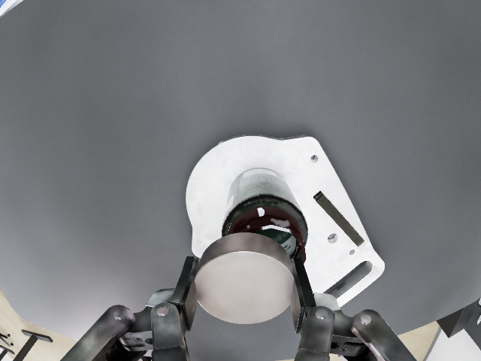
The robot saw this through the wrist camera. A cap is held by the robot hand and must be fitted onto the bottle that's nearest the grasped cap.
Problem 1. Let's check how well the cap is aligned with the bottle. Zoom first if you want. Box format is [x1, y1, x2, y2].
[170, 170, 360, 360]
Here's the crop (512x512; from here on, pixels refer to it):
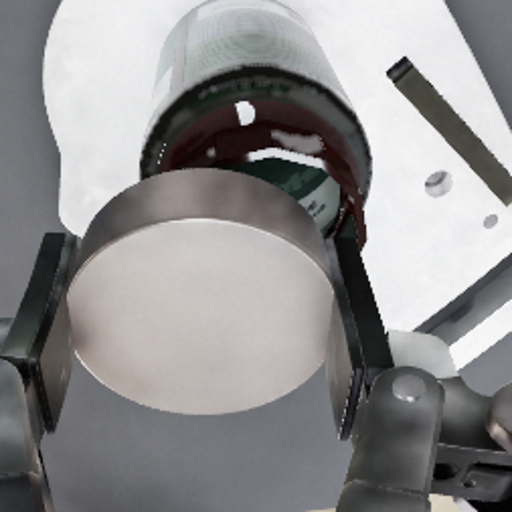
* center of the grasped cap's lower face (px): x=203, y=274
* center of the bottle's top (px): x=265, y=240
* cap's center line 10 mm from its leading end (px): x=202, y=304
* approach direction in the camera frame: [0.02, -0.29, 0.96]
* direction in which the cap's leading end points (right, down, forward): [0.03, -0.29, 0.96]
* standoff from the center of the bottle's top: 10.5 mm
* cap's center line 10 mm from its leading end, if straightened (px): x=202, y=304

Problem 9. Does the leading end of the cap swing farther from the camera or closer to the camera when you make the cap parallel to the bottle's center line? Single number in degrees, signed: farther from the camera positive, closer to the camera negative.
0

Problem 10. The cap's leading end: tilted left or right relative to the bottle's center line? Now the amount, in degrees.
0°
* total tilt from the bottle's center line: 1°
